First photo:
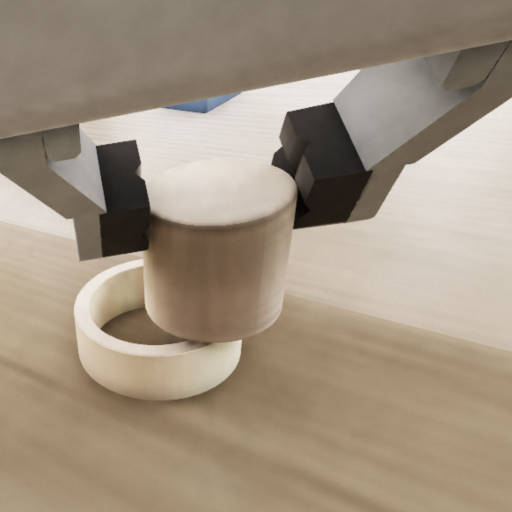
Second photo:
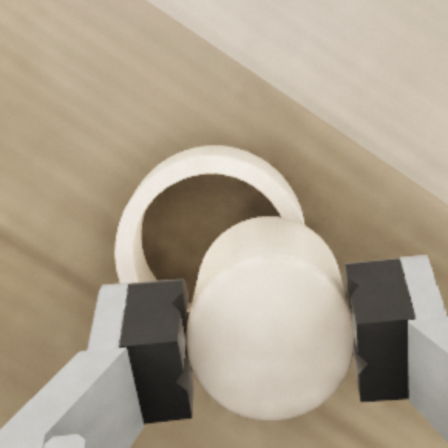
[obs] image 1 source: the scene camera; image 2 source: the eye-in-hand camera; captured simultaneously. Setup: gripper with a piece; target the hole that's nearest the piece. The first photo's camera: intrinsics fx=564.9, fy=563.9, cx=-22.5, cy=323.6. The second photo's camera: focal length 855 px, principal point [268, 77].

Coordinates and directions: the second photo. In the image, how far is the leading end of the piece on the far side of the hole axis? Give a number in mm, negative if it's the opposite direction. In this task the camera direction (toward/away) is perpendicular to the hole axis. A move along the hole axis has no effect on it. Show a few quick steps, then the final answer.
The second photo: leading end at [269, 285], hole at [211, 252]
The first photo: leading end at [210, 303], hole at [155, 301]
Let g be the gap along the axis, d the offset away from the second photo's camera, and s the offset to the right in the second photo
s ≈ 12.4 mm
In the second photo it looks 4.3 mm out along the axis: 0.28 g + 0.95 d - 0.12 s = 4.3
In the first photo it looks -0.8 mm out along the axis: 0.8 g - 0.6 d - 0.01 s = -0.8
Solving: g = 3.1 mm, d = 5.2 mm
Answer: 5.2
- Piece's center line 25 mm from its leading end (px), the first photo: [214, 206]
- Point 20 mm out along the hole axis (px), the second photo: [205, 283]
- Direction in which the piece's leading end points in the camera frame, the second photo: [-0.01, -0.08, 1.00]
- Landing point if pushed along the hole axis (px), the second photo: [269, 280]
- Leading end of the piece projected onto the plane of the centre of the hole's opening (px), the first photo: [210, 313]
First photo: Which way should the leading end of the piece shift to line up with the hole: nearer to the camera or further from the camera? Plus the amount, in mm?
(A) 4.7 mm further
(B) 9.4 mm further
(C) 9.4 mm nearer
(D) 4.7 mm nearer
A
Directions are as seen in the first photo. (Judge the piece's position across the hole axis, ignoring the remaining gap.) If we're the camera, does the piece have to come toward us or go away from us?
away from us
